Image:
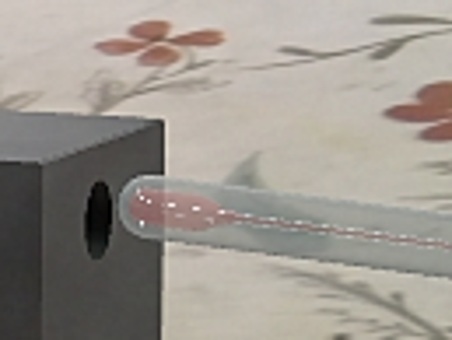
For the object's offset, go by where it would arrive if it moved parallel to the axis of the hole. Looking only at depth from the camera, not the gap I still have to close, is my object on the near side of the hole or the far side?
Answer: It's on the near side.
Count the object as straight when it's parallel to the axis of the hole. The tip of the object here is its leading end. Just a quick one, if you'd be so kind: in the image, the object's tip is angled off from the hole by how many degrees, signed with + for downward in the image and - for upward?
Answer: -4°
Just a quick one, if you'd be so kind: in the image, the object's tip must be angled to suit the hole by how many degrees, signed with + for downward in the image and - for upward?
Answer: +4°
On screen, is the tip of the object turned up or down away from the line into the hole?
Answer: up
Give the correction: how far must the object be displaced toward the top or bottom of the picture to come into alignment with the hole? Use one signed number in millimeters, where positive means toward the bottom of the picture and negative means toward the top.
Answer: +1.6 mm
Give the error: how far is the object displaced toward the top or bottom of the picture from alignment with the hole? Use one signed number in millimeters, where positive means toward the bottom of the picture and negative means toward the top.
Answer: -1.6 mm
